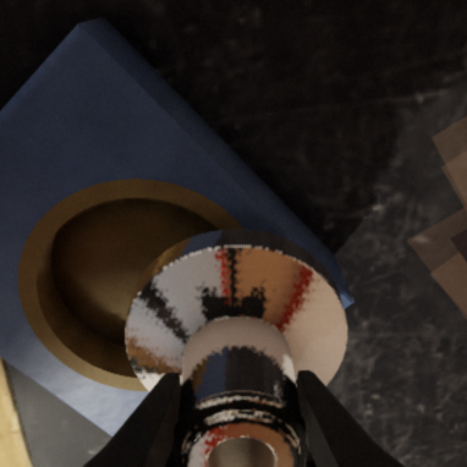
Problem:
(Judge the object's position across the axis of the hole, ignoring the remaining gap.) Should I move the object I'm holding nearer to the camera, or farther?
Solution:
I should move it farther.
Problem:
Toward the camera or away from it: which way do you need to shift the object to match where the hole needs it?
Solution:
Away
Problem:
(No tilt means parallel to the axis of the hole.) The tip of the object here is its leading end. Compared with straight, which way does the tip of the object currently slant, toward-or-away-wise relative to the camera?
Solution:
Toward the camera
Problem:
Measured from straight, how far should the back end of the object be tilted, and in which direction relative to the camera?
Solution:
2°, toward the camera
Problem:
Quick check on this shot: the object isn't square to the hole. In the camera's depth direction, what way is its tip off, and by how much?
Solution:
Toward the camera, 2°
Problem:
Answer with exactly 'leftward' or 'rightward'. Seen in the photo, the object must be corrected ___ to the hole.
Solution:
leftward
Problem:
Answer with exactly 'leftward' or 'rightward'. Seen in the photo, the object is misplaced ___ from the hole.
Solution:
rightward
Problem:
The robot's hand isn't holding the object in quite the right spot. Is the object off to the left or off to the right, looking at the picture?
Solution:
It's off to the right.
